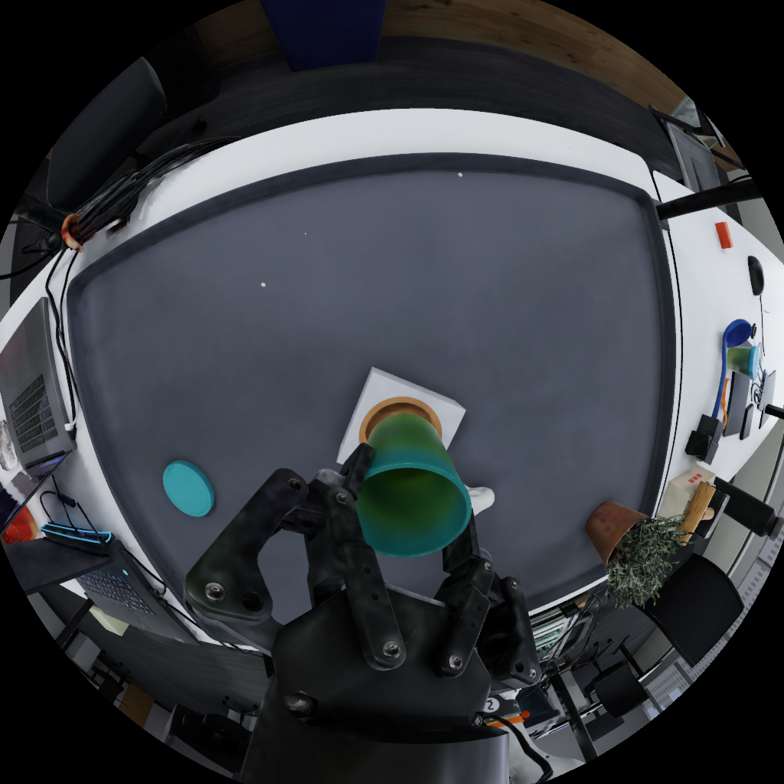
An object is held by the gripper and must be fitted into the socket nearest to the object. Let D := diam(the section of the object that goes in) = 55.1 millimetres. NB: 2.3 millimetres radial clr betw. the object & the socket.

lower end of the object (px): (404, 445)
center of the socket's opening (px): (401, 437)
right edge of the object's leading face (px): (438, 436)
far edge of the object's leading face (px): (412, 473)
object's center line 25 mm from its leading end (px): (404, 463)
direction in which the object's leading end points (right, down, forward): [0.02, -0.31, 0.95]
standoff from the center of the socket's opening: 28.0 mm
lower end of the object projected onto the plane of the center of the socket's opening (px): (400, 432)

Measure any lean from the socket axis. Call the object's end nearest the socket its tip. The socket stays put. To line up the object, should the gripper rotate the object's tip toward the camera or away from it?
Rotate the tip 5° away from the camera.

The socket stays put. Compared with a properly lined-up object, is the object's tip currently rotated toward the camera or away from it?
The tip is rotated 5° toward the camera.

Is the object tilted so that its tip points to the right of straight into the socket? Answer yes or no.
yes

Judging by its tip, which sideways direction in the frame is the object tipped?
Right

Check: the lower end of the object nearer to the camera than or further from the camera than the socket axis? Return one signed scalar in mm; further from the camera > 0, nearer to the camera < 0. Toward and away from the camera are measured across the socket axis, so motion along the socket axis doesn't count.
-4.8

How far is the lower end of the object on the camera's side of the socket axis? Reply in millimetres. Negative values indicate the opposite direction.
4.8
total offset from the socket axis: 4.8 mm
